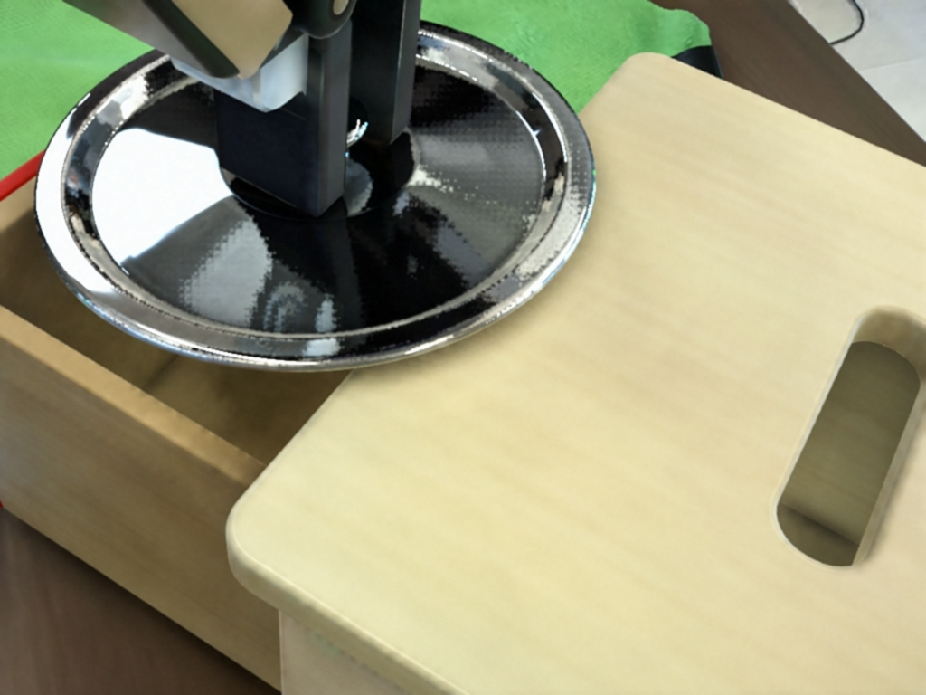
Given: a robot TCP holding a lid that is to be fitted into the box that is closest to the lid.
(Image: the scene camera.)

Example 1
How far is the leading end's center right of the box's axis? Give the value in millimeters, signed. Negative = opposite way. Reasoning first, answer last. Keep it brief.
Leading end at x=321, y=171, box at x=365, y=245
Gap along the axis ≈ 18.6 mm
Pushed straight in, it lands at x=319, y=242
Its miss has a component of 45.3 px left
Scale that way ≈ 5.15 px/mm
Offset = 45.3 / 5.15 = 8.8 mm
=> -8.8

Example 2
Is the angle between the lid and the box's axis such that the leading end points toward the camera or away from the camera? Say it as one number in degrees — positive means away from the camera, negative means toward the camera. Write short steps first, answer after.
If it were straight, the lid would be seen about 48° from end-on
It's seen about 51° from end-on
Its rear end leans 51 - 48 = 3° away from the camera, so its leading end points toward the camera
=> -3

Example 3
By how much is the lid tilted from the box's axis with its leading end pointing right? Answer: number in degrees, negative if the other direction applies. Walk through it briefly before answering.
Leading end at x=321, y=171
10 mm back along its center line: x=317, y=126
If it were straight, that would be at x=322, y=128
The difference has a component of 5.6 px left
At about 5.8 px/mm, that's 5.6 / 5.8 = 1.0 mm
Its rear end leans asin(1.0 / 10) = 6° that way, so its leading end points right
=> 6

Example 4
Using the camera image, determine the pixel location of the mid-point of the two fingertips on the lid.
x=316, y=147

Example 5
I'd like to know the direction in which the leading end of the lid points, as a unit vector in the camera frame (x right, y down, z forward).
[-0.02, 0.67, 0.75]

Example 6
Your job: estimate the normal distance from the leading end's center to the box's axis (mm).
8.8 mm
